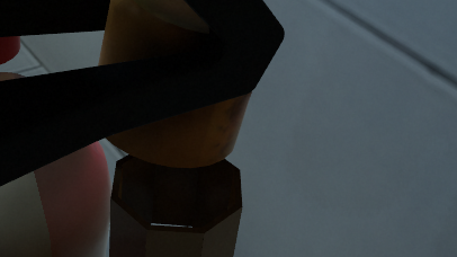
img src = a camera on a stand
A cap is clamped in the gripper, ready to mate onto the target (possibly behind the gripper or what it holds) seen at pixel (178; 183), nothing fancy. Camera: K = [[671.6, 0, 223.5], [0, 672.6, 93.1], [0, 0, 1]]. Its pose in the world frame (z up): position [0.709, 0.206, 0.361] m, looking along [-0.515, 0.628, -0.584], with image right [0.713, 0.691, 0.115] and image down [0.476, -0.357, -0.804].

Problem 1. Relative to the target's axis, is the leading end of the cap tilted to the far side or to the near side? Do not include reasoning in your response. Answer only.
near side
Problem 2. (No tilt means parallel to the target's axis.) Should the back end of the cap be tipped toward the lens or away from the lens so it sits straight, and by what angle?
Toward the lens, 6°
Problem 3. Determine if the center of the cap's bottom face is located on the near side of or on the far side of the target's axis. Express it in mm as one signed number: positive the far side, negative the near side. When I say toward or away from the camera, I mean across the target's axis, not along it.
15.5
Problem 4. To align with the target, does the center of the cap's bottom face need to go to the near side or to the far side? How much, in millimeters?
near side, 15.5 mm
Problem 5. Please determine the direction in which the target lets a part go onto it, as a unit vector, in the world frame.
[0.00, 0.00, -1.00]
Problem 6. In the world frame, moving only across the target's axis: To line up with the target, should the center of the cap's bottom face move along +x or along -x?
+x
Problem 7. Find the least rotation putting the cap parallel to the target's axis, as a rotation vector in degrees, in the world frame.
[11, -3, 0]
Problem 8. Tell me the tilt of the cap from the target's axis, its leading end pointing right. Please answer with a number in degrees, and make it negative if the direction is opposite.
-10
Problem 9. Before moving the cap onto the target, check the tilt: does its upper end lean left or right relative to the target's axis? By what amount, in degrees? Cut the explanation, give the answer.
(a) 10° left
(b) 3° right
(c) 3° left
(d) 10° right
d
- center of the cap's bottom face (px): [164, 119]
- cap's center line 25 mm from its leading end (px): [193, 20]
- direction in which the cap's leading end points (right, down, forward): [-0.28, 0.83, 0.48]
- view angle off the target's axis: 46°
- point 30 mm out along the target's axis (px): [190, 63]
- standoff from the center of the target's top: 4.1 mm
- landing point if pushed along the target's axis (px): [163, 134]
